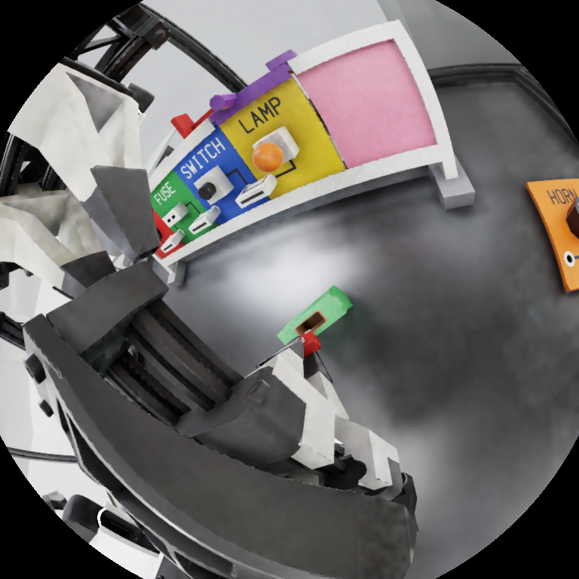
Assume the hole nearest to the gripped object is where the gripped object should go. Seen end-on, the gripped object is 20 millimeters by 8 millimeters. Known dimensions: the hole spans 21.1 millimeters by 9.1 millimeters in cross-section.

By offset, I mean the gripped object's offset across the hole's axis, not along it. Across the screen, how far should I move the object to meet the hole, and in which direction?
6 mm to the right
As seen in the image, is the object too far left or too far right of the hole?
Too far left
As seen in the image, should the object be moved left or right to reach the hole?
Right
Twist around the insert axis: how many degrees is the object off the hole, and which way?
9°, clockwise
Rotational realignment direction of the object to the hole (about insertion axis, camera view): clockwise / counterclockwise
counterclockwise
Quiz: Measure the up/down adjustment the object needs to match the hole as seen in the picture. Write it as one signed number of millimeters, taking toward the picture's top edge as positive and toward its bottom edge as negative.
+6 mm
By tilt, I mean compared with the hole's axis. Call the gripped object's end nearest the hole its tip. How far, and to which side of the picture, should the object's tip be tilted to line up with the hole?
19° to the right
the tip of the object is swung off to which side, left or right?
left
